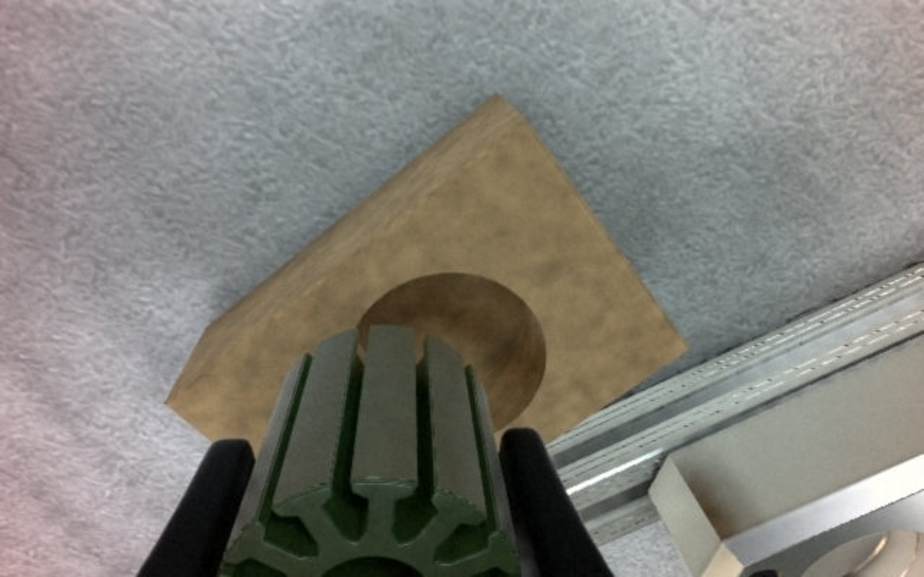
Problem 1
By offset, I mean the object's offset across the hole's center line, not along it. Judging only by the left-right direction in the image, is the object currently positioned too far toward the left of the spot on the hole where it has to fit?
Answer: Yes
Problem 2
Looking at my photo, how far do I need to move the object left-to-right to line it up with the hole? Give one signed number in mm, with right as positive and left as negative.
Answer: +13.9 mm
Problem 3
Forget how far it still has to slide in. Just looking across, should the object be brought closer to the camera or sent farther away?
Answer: farther away
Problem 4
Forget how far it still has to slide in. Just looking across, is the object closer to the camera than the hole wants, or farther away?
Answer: closer
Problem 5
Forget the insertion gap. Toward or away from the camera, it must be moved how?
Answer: Away from the camera
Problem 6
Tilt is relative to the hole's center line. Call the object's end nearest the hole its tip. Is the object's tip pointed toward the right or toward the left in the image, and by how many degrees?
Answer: Toward the right, 2°
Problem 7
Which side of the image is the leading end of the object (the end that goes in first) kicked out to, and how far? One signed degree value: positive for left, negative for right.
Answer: -2°
